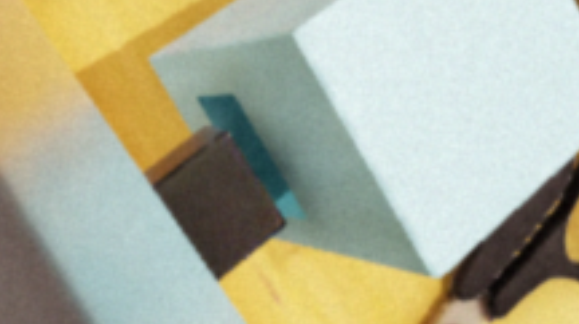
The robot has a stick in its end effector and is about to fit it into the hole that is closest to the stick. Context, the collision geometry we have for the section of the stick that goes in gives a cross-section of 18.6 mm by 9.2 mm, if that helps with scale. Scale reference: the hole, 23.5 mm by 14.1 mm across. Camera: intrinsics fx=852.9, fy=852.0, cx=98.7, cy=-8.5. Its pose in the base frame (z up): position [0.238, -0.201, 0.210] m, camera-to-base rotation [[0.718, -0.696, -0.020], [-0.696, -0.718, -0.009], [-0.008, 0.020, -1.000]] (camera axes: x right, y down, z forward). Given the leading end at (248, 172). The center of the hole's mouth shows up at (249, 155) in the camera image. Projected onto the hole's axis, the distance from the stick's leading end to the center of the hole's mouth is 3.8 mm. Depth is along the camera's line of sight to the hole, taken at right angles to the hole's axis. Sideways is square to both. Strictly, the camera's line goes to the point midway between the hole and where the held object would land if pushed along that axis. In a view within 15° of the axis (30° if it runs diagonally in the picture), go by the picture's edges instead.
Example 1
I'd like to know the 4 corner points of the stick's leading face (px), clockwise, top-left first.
(208, 122), (227, 129), (290, 224), (267, 211)
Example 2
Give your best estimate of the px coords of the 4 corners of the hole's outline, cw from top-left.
(195, 96), (234, 93), (308, 220), (263, 211)
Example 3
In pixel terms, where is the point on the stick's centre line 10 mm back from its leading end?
(198, 209)
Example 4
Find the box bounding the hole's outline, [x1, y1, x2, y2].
[195, 93, 308, 220]
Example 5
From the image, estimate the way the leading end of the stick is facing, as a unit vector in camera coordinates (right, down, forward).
[0.81, -0.56, 0.18]
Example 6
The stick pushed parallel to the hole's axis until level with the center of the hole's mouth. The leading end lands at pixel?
(265, 158)
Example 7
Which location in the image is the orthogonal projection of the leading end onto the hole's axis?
(232, 168)
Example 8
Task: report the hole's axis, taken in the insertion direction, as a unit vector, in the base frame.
[0.91, -0.21, -0.37]
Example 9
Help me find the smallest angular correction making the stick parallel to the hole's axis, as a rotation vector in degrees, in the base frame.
[1, 10, -3]
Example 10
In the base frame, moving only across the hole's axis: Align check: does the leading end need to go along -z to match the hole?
yes
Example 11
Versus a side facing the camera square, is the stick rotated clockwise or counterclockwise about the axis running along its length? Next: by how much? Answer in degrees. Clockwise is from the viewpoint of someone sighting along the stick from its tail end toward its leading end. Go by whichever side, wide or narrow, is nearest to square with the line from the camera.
19.7° clockwise
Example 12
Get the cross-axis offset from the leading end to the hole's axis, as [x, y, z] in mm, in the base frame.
[-1.7, 0.9, -4.6]
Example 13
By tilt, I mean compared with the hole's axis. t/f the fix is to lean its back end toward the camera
true
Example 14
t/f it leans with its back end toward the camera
false
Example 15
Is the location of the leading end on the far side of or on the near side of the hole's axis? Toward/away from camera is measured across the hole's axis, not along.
near side
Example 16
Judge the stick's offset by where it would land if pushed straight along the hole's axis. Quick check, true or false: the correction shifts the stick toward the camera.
False
